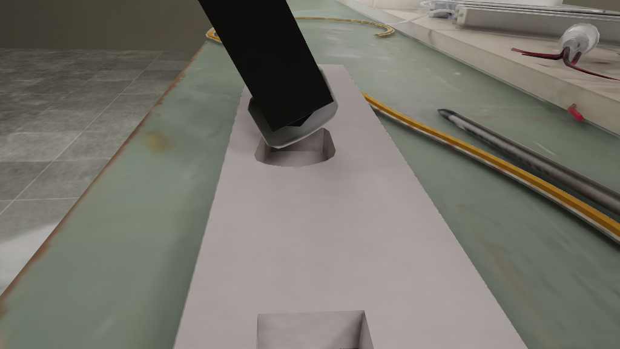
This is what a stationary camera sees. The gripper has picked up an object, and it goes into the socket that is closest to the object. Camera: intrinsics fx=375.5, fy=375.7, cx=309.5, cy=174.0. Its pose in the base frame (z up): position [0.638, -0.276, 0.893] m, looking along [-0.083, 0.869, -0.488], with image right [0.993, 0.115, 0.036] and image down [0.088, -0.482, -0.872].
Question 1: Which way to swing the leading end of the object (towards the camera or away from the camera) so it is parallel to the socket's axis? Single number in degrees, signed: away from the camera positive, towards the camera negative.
9
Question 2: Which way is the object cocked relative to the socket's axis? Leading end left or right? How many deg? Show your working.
Leading end at [305, 127]
10 mm back along its center line: [288, 95]
If it were straight, that would be at [306, 92]
The difference has a component of 17.9 px left
At about 3.69 px/mm, that's 17.9 / 3.69 = 4.9 mm
Its upper end leans asin(4.9 / 10) = 29° that way, so its leading end points right
=> right, 29 deg
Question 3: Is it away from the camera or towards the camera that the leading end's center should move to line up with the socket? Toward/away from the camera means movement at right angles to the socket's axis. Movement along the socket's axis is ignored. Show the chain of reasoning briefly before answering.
Leading end at [305, 127], socket at [295, 144]
Gap along the axis ≈ 6.4 mm
Pushed straight in, it lands at [304, 147]
Its miss has a component of 3.0 px towards the camera
Scale that way ≈ 1.45 px/mm
Offset = 3.0 / 1.45 = 2.1 mm
=> away
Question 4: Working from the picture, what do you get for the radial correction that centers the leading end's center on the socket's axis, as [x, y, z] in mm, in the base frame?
[-3.1, 1.7, 0.0]
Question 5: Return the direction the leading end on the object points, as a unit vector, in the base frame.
[0.50, -0.08, -0.86]
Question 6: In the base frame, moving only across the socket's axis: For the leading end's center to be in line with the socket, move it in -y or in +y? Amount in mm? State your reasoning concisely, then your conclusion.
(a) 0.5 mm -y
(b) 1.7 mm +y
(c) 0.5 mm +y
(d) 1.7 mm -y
Move right ≈ -2.9 mm, along [0.99, 0.13, 0.00]
Move away from the camera ≈ 2.1 mm, along [-0.13, 0.99, 0.00]
y: -2.9 × 0.13 + 2.1 × 0.99 = 1.7 mm
=> b
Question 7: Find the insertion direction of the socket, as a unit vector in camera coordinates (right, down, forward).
[-0.04, 0.87, 0.49]
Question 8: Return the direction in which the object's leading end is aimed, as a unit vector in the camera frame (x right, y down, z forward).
[0.46, 0.83, 0.31]
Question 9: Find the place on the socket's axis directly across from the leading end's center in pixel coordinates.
[295, 124]
